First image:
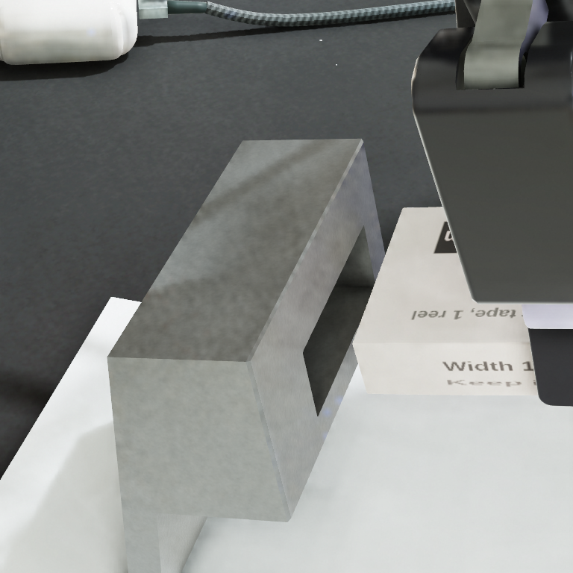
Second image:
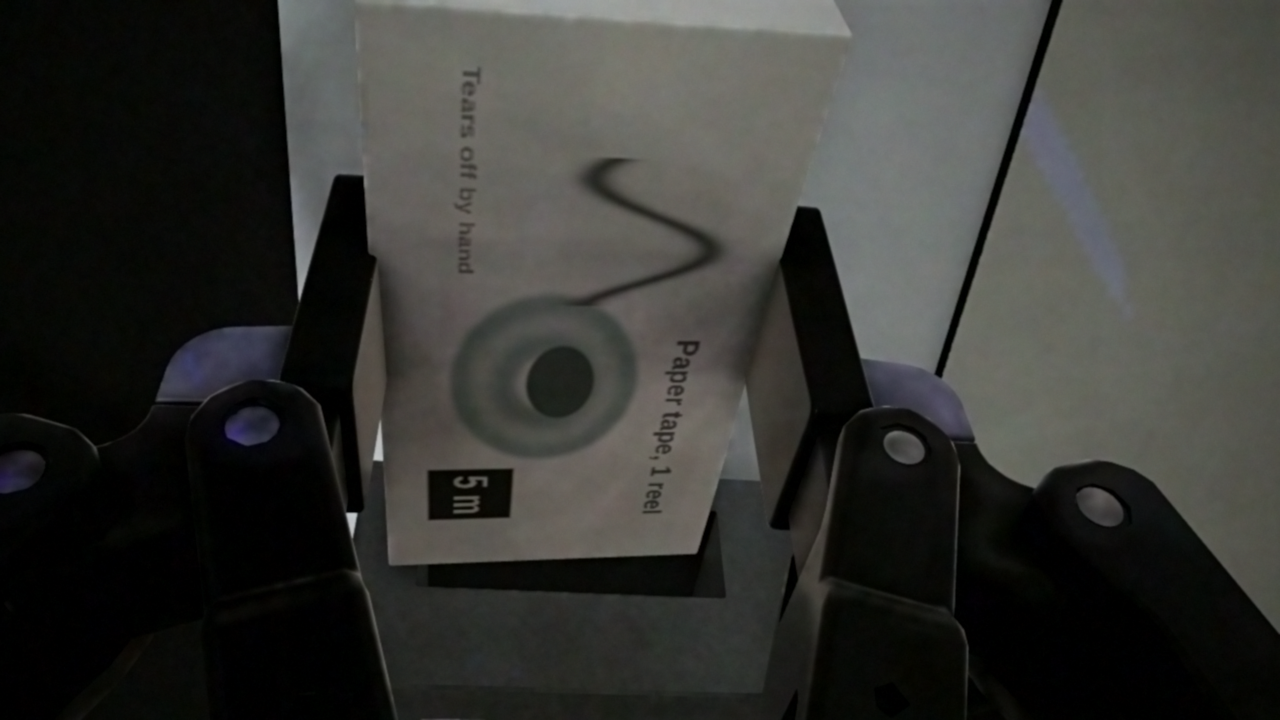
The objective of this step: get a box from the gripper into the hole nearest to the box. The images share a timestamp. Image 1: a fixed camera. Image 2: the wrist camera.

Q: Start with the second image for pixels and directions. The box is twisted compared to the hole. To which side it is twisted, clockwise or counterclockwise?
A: Counterclockwise
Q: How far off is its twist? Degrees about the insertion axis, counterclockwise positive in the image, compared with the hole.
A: +6
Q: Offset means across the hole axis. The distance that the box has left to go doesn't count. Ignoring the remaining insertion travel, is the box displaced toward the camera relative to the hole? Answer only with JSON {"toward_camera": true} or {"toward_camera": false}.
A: {"toward_camera": true}
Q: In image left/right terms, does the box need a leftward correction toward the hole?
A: No
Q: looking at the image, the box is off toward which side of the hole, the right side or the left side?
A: the left side
